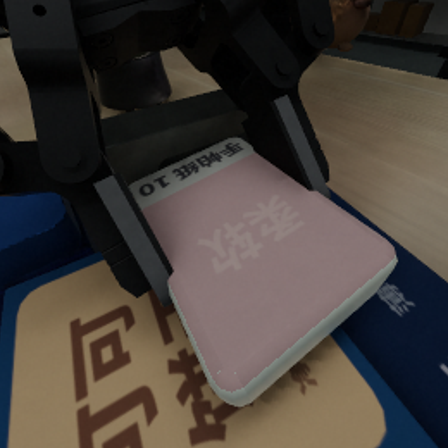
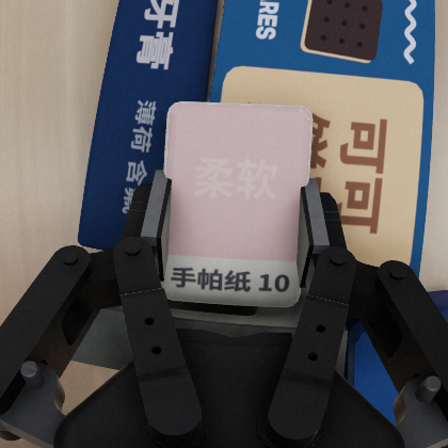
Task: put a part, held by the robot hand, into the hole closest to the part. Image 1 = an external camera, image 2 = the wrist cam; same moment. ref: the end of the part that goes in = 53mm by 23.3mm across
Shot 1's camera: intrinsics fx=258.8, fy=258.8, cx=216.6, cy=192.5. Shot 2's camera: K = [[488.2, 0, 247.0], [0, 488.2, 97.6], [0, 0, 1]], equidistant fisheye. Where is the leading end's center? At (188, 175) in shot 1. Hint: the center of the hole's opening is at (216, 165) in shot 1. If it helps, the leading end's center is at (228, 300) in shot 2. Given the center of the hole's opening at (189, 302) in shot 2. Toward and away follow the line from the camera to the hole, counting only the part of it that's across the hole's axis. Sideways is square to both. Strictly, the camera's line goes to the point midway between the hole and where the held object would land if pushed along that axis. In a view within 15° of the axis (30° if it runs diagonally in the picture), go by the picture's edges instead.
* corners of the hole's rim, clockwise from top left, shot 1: (156, 161), (265, 125), (260, 167), (166, 205)
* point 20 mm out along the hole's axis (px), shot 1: (240, 188)
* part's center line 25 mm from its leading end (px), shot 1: (217, 212)
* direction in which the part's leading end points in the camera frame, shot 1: [-0.50, -0.58, 0.64]
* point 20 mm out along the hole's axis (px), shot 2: (191, 253)
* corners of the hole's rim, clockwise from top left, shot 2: (113, 300), (133, 288), (259, 301), (256, 316)
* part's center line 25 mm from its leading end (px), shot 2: (232, 237)
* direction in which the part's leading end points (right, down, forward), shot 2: [-0.07, 0.98, -0.20]
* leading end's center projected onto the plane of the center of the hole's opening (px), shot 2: (227, 307)
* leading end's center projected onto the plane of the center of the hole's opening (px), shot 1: (185, 172)
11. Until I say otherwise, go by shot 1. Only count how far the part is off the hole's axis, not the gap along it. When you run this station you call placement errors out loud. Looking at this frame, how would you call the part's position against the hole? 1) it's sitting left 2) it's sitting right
1
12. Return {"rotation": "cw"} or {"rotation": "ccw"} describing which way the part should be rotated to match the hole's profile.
{"rotation": "cw"}
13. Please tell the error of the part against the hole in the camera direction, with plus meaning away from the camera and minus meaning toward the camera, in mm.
-9.5 mm
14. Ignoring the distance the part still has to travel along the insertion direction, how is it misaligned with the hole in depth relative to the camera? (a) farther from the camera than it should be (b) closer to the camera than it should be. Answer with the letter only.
b
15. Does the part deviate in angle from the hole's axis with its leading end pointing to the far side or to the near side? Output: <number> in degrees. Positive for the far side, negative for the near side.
-1
